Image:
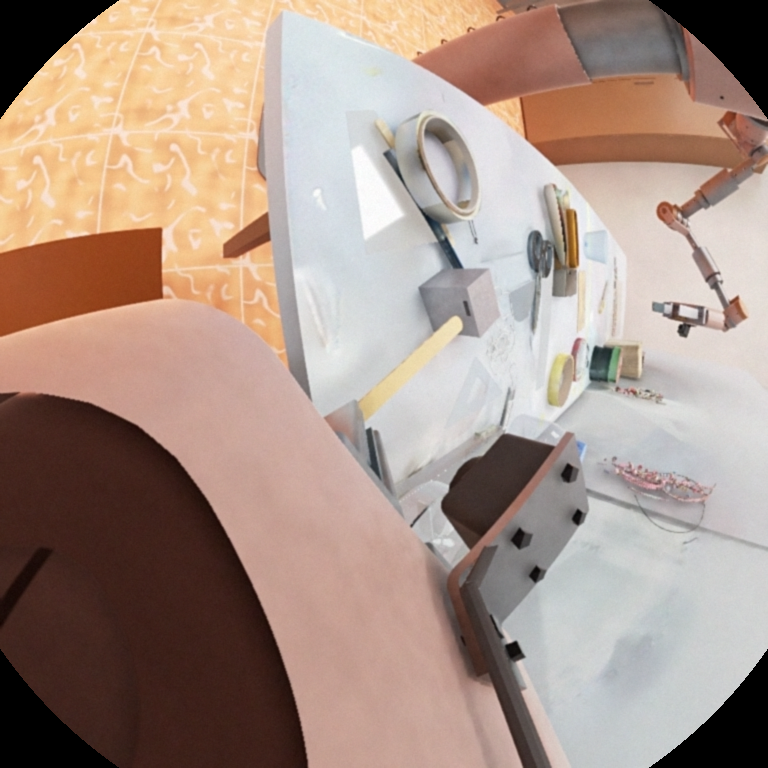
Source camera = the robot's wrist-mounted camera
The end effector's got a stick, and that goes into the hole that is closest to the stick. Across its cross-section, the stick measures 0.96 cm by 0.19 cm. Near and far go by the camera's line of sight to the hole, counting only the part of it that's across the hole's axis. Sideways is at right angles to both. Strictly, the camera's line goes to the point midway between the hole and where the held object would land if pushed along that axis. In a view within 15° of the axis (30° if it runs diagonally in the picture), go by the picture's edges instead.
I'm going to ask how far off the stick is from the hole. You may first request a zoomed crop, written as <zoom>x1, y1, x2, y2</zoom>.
<zoom>410, 260, 510, 360</zoom>
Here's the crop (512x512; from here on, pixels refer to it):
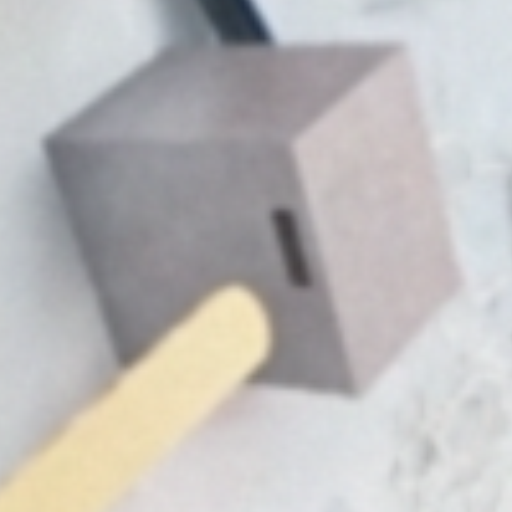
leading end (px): (255, 311)
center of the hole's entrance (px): (291, 248)
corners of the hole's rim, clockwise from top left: (269, 208), (292, 209), (313, 287), (290, 285)
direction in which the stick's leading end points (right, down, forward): [0.67, -0.61, 0.42]
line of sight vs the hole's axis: 44°
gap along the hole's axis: 14.3 mm
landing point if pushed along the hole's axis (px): (315, 252)
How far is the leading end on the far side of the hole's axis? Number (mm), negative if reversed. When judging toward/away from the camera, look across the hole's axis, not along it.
-2.4
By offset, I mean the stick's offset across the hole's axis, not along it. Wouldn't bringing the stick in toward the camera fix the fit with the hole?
No
